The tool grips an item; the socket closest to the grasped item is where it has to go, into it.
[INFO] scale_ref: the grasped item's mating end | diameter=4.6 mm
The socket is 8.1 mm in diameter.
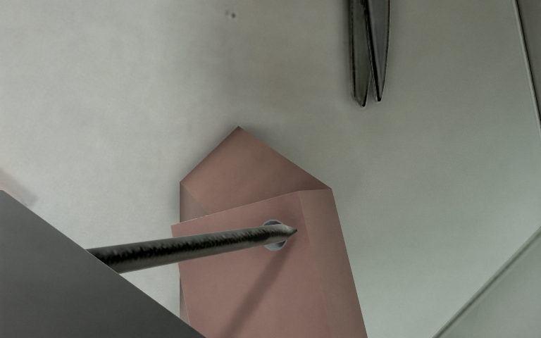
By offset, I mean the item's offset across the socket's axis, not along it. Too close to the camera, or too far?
Too close.

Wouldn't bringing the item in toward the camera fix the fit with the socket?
No

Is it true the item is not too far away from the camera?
Yes
